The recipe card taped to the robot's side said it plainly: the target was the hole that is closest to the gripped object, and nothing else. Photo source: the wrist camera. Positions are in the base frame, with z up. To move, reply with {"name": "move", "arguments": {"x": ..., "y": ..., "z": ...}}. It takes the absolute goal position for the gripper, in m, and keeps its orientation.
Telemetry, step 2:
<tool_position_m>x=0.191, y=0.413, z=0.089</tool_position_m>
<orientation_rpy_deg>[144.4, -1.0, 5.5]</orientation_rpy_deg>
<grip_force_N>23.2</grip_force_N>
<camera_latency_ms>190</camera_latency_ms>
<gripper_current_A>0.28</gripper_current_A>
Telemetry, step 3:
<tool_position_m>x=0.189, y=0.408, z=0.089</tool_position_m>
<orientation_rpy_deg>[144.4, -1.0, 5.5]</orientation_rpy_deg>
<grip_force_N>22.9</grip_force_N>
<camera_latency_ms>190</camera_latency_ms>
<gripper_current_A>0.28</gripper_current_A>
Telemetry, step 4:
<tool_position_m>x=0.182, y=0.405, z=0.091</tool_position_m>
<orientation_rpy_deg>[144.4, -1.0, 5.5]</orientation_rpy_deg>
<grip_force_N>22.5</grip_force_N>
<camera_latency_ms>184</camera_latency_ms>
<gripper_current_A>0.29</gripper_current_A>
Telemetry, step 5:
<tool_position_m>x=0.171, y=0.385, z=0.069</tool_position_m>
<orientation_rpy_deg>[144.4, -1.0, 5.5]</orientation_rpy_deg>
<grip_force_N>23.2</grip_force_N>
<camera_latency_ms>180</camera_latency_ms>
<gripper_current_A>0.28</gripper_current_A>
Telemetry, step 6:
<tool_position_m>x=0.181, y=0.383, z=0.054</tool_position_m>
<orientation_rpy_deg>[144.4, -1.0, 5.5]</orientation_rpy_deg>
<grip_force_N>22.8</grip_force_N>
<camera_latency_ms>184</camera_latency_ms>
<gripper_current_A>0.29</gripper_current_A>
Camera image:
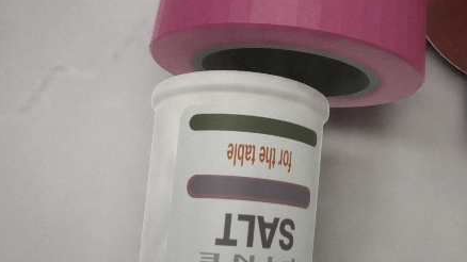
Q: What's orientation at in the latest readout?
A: [144.4, -1.0, 5.5]
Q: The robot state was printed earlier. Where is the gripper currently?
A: x=0.181, y=0.383, z=0.054
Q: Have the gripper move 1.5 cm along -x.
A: {"name": "move", "arguments": {"x": 0.166, "y": 0.383, "z": 0.054}}
